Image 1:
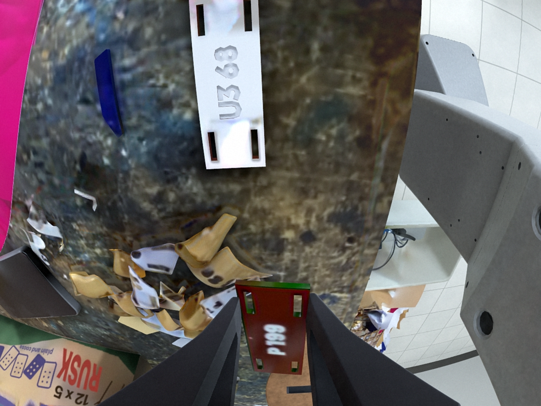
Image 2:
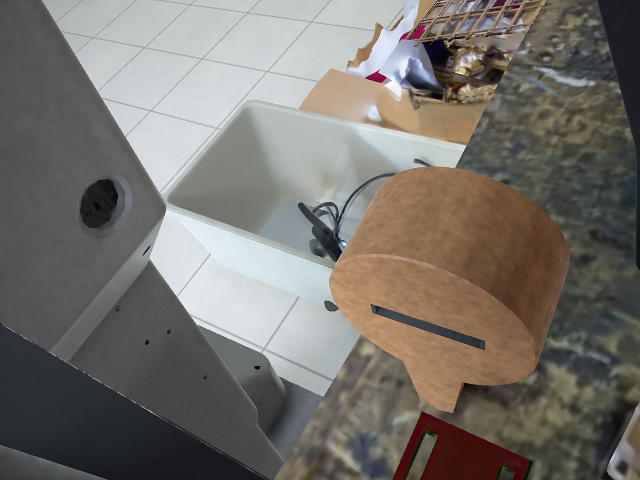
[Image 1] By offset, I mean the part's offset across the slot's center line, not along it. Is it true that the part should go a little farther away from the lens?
No

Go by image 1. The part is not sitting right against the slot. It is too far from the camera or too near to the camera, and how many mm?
Too far from the camera, by 2.7 mm.

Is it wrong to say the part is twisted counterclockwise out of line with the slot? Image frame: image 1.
Yes

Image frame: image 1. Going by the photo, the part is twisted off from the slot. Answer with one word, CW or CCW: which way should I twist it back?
CCW

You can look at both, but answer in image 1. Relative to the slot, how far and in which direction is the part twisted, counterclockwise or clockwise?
It's twisted 6° clockwise.

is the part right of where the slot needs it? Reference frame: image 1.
no

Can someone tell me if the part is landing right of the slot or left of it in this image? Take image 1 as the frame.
It's landing left of it.

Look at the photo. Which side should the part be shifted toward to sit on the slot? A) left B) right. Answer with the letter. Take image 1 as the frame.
B
